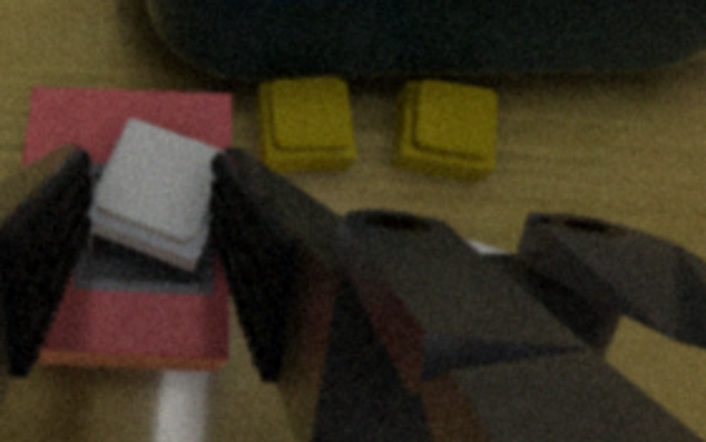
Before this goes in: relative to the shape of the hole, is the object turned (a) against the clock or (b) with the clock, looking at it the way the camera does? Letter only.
b

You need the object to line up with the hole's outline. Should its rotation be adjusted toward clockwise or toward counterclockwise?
It should be adjusted toward counterclockwise.

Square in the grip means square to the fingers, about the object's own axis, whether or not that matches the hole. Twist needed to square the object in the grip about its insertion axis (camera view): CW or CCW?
CCW

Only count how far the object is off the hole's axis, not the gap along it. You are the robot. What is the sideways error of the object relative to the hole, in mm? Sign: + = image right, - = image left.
+4 mm

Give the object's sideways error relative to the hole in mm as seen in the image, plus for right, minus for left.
+4 mm

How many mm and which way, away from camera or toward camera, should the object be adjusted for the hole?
5 mm toward the camera.

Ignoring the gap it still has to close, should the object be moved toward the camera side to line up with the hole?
Yes

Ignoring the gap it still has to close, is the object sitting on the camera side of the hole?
No
